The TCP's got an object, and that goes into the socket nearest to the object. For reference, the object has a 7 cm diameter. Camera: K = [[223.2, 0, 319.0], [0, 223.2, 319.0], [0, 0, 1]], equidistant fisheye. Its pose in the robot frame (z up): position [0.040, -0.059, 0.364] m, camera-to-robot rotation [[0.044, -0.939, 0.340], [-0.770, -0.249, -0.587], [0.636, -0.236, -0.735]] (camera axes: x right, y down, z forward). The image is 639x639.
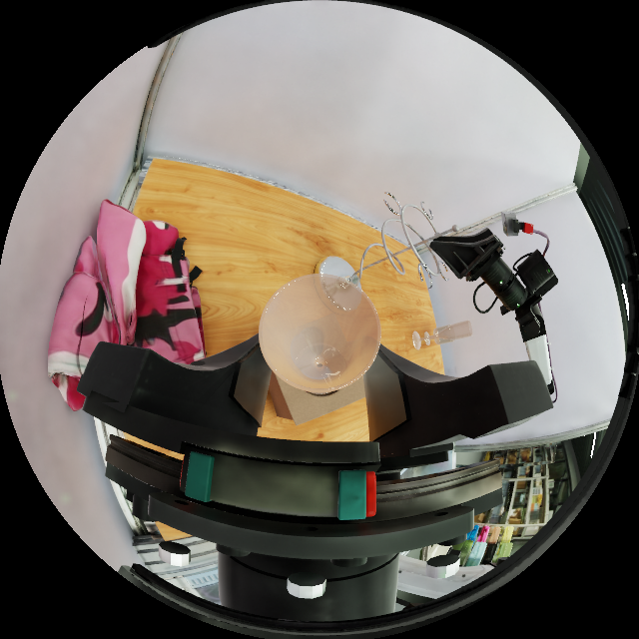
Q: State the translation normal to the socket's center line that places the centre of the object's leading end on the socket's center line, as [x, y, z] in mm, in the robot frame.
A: [-3.0, -1.9, 1.4]

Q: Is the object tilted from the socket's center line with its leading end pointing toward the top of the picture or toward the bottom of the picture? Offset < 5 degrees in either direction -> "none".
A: none
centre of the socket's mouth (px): (321, 370)
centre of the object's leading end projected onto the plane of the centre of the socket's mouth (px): (319, 368)

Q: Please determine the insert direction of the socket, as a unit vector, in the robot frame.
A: [0.05, -0.63, -0.77]
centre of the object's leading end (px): (319, 368)
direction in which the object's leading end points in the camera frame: [0.00, 0.30, 0.96]

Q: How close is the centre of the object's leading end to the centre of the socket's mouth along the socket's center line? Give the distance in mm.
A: Hard to tell when looking along the axis: probably 0 to 16 mm. A side view would settle it.

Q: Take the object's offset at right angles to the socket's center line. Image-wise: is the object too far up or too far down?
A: Too far up

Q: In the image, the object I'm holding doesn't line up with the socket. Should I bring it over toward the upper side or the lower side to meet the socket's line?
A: lower
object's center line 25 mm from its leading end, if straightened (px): (320, 366)

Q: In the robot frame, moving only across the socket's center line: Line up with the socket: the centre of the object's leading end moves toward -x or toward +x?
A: -x
